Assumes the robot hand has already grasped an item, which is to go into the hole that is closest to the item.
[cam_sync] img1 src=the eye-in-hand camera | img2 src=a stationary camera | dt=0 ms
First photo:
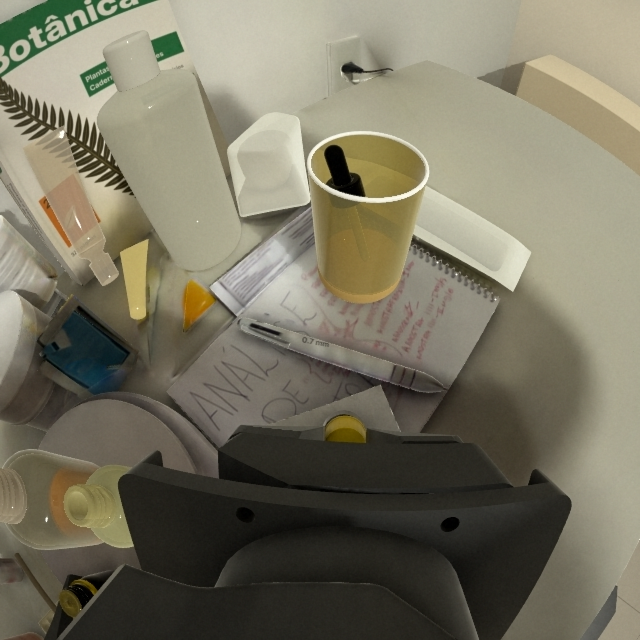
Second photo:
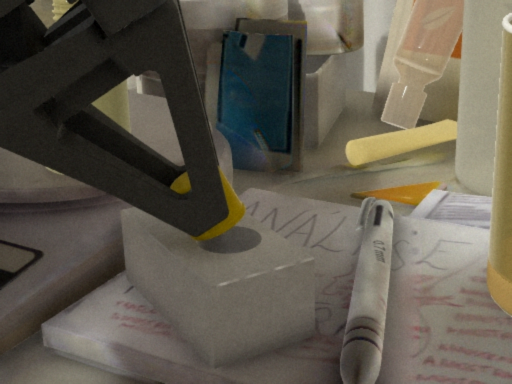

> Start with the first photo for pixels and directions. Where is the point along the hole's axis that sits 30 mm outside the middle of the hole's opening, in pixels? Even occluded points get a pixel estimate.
[345, 421]
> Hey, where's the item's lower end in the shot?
[344, 435]
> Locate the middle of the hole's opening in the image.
[343, 431]
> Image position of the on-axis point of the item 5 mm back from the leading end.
[344, 438]
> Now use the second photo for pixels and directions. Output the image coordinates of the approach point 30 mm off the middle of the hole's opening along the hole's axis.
[225, 159]
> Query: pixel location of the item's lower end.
[218, 222]
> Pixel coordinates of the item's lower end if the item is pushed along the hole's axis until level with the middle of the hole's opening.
[219, 240]
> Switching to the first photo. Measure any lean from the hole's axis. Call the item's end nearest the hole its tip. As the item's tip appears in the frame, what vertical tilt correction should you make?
Tip tilted down
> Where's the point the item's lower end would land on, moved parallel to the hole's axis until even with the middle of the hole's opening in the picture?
[344, 437]
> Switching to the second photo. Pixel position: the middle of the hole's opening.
[229, 239]
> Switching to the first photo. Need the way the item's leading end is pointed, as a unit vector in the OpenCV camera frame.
[0.07, 0.05, 1.00]
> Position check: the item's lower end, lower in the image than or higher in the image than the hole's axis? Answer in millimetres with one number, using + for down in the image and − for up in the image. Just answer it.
3.6
